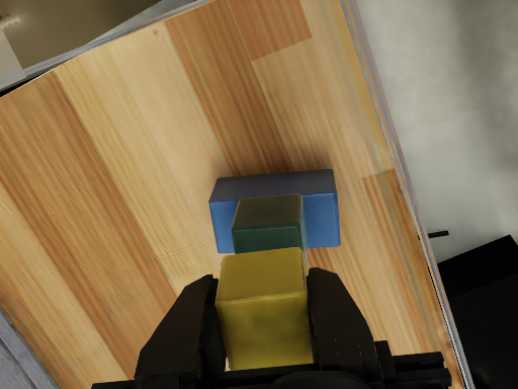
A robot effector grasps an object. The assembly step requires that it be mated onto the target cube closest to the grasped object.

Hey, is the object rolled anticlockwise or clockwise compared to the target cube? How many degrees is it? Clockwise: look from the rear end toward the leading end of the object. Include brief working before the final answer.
Across its leading end, its midline runs from (228, 288) to (306, 279)
Matched to the target cube, that would run from (228, 288) to (306, 280)
So it's rolled about 1° anticlockwise
=> 1° anticlockwise
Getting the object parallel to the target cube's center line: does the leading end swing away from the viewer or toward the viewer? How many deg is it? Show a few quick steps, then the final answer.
If it were straight, the object would be seen about 35° from end-on
It's seen about 34° from end-on
Its rear end leans 35 - 34 = 1° toward the viewer, so its leading end points away from the viewer
=> 1° toward
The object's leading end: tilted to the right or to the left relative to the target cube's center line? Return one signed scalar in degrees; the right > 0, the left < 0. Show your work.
Leading end at (267, 284)
20 mm back along its center line: (266, 317)
If it were straight, that would be at (263, 318)
The difference has a component of 3.6 px to the right
At about 2.93 px/mm, that's 3.6 / 2.93 = 1.2 mm
Its rear end leans asin(1.2 / 20) = 3° that way, so its leading end points to the left
=> -3
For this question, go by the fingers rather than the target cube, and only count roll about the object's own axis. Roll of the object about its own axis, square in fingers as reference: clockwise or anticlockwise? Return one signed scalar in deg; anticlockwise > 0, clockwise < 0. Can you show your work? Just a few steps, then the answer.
Across its leading end, its midline runs from (228, 288) to (306, 279)
Square in the fingers, that would run from (228, 288) to (306, 280)
So it's rolled about 1° anticlockwise
=> 1
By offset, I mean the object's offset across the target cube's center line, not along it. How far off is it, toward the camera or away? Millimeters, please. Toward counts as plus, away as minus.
+3.6 mm
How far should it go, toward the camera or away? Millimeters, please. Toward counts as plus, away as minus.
-3.6 mm
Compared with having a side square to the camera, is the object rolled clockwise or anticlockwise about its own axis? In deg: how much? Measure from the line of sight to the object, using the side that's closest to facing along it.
9° anticlockwise
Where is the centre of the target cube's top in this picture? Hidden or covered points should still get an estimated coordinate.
(269, 258)
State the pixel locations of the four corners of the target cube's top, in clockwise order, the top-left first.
(229, 229), (300, 223), (307, 286), (240, 290)
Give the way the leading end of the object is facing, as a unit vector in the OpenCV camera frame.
[0.02, -0.41, 0.91]
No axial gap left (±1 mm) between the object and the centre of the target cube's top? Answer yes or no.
no
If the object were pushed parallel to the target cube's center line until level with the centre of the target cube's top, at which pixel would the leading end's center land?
(271, 251)
